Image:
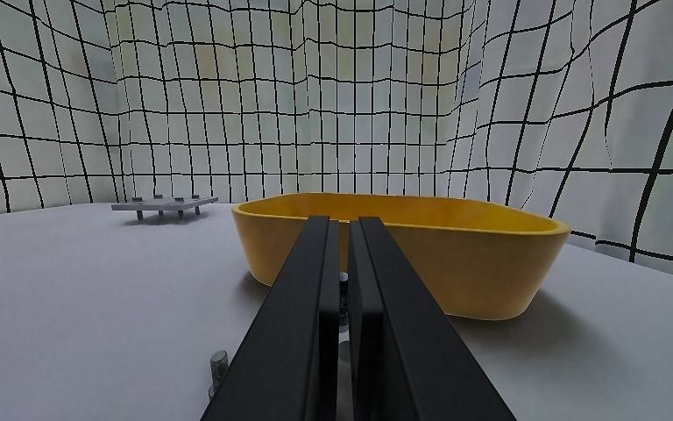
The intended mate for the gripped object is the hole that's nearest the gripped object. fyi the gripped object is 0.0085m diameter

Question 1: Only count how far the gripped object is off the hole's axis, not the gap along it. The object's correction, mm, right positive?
3.4 mm

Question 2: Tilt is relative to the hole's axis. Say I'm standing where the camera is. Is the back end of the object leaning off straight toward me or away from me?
Toward

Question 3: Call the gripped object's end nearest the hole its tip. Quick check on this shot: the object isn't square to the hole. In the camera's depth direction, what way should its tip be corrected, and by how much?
Toward the camera, 19.6°

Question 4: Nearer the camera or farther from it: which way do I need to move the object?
Farther from it.
